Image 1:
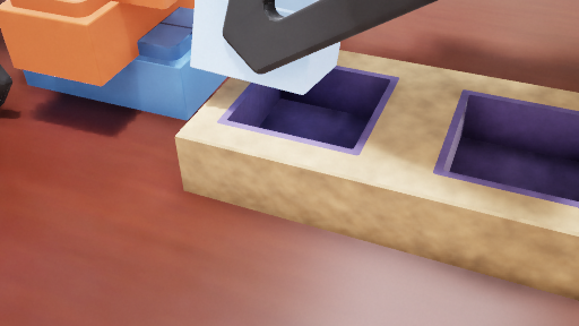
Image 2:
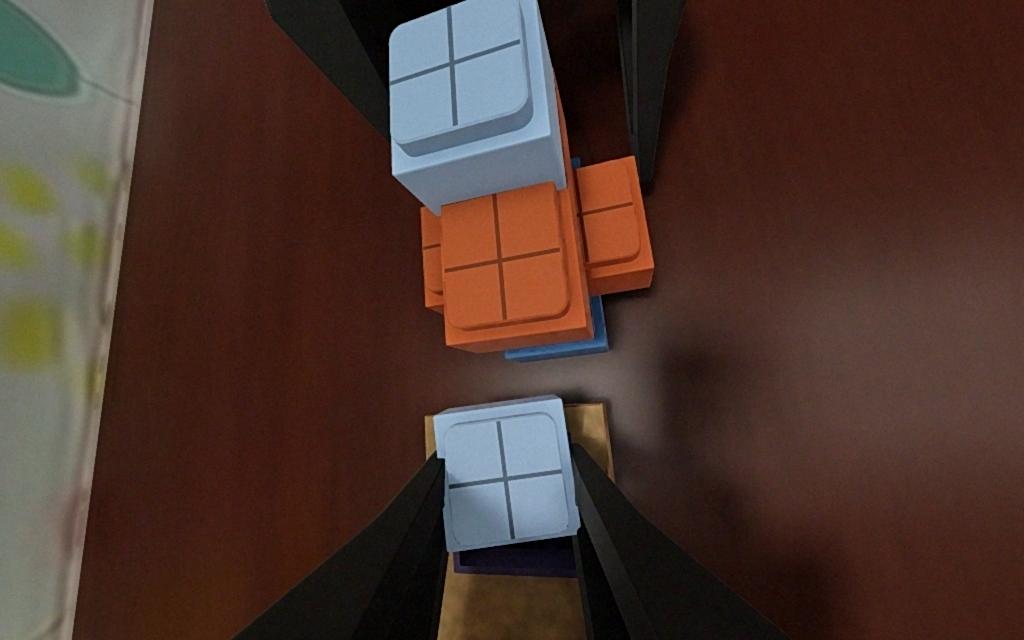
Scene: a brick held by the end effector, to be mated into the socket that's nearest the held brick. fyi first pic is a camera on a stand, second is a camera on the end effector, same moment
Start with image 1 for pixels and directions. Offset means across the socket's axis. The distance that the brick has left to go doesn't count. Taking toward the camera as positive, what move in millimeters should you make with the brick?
7.1 mm
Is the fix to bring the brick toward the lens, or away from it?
Toward the lens, 7.1 mm.
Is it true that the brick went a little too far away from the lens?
Yes
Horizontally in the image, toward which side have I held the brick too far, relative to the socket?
The left.
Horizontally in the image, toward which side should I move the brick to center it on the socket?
The right.
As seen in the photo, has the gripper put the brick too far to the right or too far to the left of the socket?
It has put it too far to the left.
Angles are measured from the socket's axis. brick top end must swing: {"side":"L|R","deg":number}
{"side":"L","deg":9}
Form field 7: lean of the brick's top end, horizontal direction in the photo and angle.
Right, 9°
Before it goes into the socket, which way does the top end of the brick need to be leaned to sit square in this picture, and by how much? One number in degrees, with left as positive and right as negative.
9°
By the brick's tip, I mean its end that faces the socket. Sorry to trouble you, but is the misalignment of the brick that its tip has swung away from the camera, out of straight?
No
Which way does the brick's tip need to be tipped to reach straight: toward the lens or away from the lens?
Away from the lens, by 13°.
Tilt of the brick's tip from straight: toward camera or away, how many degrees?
Toward, 13°
